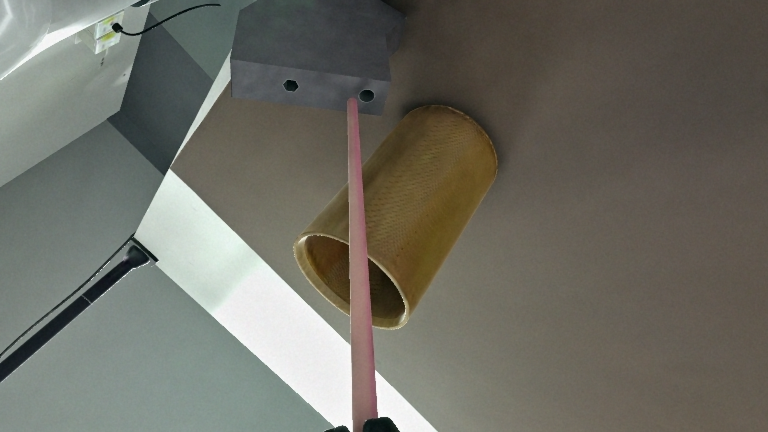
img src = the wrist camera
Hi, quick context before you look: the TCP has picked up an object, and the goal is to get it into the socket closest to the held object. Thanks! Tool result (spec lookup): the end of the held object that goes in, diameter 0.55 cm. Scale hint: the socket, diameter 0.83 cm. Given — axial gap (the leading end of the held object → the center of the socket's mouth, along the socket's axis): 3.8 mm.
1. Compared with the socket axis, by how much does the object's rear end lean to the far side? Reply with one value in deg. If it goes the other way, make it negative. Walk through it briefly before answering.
Leading end at (352, 100)
50 mm back along its center line: (354, 155)
If it were straight, that would be at (355, 169)
The difference has a component of 13.5 px to the near side
At about 1.47 px/mm, that's 13.5 / 1.47 = 9.2 mm
Its rear end leans asin(9.2 / 50) = 11° that way, so its leading end points to the far side
Answer: -11

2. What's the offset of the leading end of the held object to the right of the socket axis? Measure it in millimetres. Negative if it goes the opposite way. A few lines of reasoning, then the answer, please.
Leading end at (352, 100), socket at (366, 95)
Gap along the axis ≈ 3.8 mm
Pushed straight in, it lands at (351, 96)
Its miss has a component of 14.9 px left
Scale that way ≈ 1.84 px/mm
Offset = 14.9 / 1.84 = 8.1 mm
Answer: -8.1

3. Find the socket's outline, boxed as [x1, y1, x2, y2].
[359, 89, 374, 102]

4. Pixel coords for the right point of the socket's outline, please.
(374, 95)

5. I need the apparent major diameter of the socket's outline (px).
15

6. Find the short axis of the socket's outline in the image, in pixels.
12

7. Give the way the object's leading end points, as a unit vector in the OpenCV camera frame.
[-0.07, -0.68, 0.73]
